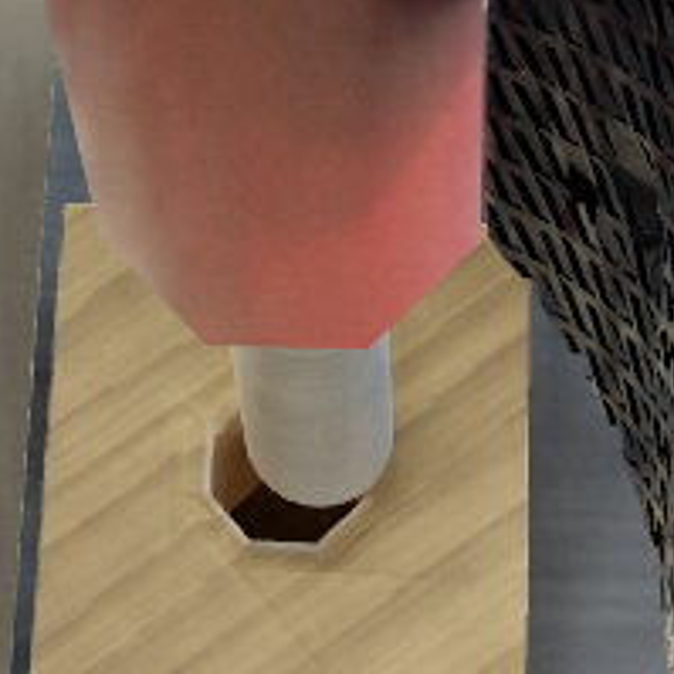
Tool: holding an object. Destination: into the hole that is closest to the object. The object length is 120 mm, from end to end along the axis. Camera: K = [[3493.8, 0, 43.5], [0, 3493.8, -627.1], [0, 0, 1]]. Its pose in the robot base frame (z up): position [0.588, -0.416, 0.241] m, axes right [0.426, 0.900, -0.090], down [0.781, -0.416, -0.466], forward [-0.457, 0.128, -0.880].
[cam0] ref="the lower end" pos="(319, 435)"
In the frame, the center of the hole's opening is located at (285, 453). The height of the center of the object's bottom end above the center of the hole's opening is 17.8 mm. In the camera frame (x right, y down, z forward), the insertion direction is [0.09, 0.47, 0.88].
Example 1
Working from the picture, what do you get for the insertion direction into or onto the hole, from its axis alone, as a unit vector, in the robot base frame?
[0.00, 0.00, -1.00]

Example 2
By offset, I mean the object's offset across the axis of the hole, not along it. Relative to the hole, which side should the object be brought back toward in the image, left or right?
Left

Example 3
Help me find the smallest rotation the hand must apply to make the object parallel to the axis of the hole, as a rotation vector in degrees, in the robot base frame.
[2, 6, 0]

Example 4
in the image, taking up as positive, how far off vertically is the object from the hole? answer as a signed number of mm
-2.4 mm

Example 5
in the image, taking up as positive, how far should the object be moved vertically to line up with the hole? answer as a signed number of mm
+2.4 mm

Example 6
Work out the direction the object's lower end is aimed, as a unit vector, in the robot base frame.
[0.11, -0.04, -0.99]

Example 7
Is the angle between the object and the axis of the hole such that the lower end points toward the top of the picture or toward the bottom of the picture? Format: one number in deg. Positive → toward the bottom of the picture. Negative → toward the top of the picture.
7

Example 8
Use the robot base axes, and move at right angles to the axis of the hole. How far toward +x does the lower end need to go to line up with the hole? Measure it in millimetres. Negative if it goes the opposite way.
-3.2

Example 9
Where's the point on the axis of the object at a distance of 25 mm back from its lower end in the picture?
(302, 281)

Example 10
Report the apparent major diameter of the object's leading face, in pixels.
149 px

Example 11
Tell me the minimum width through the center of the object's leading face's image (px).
146 px

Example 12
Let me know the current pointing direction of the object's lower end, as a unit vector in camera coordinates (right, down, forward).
[0.10, 0.57, 0.82]

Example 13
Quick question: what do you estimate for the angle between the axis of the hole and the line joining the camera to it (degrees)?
11°

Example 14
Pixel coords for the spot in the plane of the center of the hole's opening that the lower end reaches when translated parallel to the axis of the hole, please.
(325, 492)
